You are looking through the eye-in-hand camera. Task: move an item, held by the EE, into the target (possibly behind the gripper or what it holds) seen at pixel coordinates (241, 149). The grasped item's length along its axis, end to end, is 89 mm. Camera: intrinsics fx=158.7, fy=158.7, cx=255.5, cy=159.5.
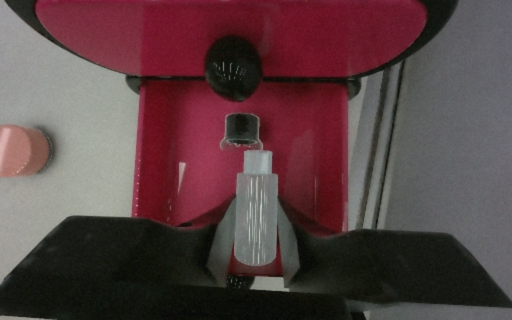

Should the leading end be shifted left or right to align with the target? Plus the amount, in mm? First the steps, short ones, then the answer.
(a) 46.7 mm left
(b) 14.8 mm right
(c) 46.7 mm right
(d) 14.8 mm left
Leading end at (258, 151), target at (241, 149)
Gap along the axis ≈ 2.1 mm
Pushed straight in, it lands at (258, 149)
Its miss has a component of 16.6 px right
Scale that way ≈ 1.12 px/mm
Offset = 16.6 / 1.12 = 14.8 mm
Final answer: d
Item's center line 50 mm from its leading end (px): (256, 208)
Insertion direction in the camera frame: [0.03, -1.00, 0.06]
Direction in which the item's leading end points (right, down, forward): [0.03, -1.00, 0.05]
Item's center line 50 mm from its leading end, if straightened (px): (256, 208)
